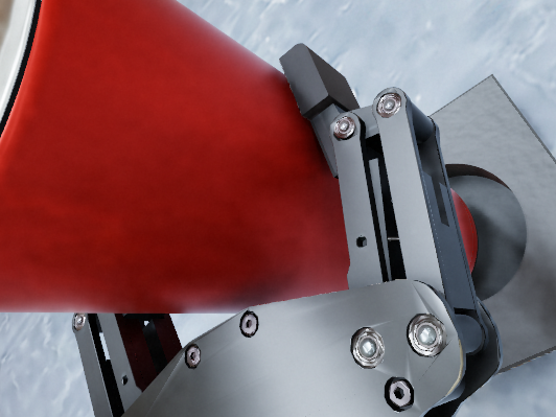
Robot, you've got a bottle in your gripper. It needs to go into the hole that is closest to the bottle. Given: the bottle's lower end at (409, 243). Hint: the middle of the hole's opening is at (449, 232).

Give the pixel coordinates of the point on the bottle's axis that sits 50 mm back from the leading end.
(360, 227)
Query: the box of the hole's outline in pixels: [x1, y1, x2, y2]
[384, 163, 526, 305]
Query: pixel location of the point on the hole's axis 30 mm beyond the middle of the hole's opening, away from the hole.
(427, 220)
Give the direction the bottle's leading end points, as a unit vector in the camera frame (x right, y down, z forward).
[0.55, 0.26, 0.80]
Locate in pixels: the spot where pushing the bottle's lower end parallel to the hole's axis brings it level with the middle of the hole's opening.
(412, 244)
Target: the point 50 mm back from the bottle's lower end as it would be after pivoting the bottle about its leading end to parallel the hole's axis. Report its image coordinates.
(362, 225)
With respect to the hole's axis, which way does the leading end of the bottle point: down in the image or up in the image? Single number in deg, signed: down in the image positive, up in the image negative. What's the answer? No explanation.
-1.1
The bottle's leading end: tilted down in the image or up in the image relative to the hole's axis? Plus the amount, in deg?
up, 1.1°
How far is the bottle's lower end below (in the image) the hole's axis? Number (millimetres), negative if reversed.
12.4
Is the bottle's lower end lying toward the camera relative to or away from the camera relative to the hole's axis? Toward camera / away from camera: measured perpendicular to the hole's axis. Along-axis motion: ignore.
away
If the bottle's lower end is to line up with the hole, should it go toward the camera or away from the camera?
toward
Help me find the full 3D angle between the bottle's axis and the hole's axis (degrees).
1.2°
